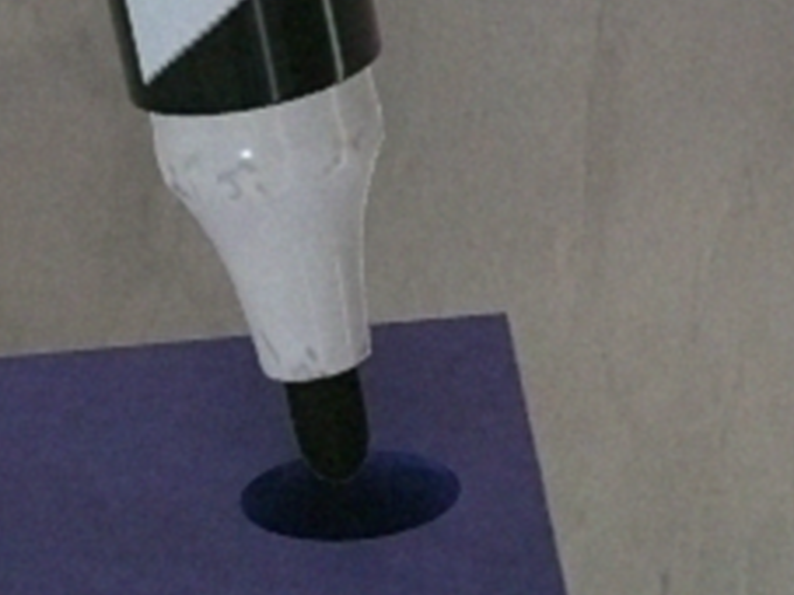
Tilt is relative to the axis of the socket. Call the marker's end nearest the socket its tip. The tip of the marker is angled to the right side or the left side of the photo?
It is angled to the right side.
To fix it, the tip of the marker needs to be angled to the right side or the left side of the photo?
It needs to be angled to the left side.
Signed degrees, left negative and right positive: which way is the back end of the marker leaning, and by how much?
-7°
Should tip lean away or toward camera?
away
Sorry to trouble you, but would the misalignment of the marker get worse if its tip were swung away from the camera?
No
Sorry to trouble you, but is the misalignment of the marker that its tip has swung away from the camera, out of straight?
No
